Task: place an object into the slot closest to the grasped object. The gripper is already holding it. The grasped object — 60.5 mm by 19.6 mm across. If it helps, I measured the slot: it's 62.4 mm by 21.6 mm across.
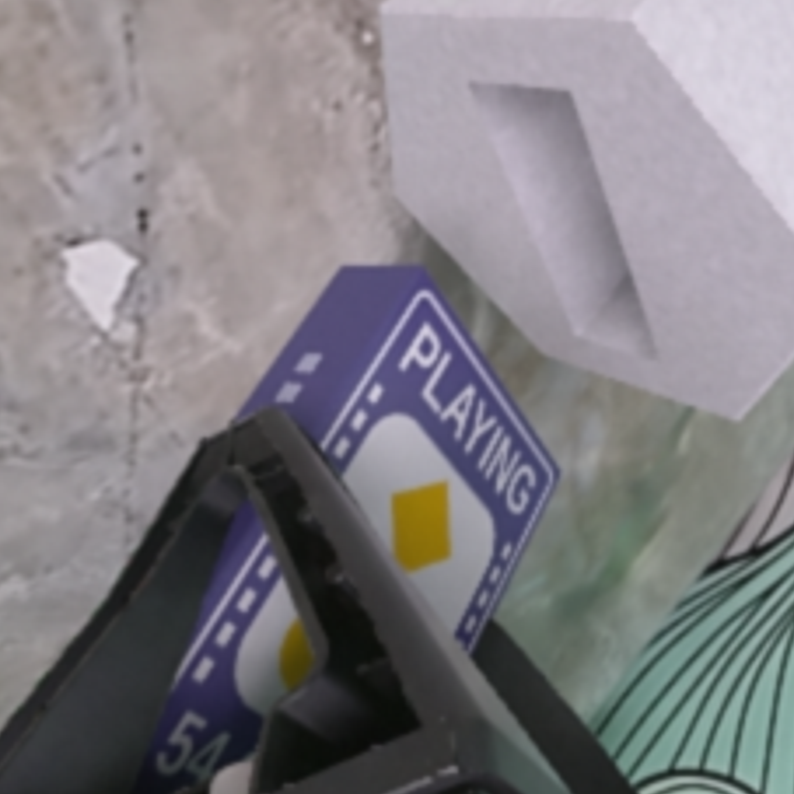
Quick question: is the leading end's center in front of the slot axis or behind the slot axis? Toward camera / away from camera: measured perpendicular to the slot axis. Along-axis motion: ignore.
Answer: behind
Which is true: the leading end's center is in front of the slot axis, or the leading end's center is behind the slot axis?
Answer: behind
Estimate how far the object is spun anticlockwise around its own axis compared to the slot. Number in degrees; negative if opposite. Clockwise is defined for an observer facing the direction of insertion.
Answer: +5
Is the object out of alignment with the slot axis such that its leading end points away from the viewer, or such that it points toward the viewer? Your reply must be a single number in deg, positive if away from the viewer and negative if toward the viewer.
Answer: +8
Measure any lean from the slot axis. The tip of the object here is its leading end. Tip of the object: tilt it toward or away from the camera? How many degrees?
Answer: Toward, 8°
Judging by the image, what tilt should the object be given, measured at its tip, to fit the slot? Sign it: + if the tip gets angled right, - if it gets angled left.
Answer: 9°
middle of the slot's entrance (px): (573, 235)
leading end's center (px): (461, 376)
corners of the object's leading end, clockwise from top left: (340, 263), (423, 261), (564, 472), (489, 459)
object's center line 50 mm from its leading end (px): (328, 607)
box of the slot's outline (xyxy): [466, 80, 661, 363]
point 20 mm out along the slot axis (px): (508, 313)
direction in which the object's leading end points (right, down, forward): [0.44, -0.79, 0.43]
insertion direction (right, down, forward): [0.60, -0.73, 0.31]
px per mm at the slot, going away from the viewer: 3.0
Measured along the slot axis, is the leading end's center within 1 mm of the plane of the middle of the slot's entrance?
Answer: no
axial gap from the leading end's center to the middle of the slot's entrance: 27.5 mm
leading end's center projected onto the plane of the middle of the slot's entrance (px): (544, 277)
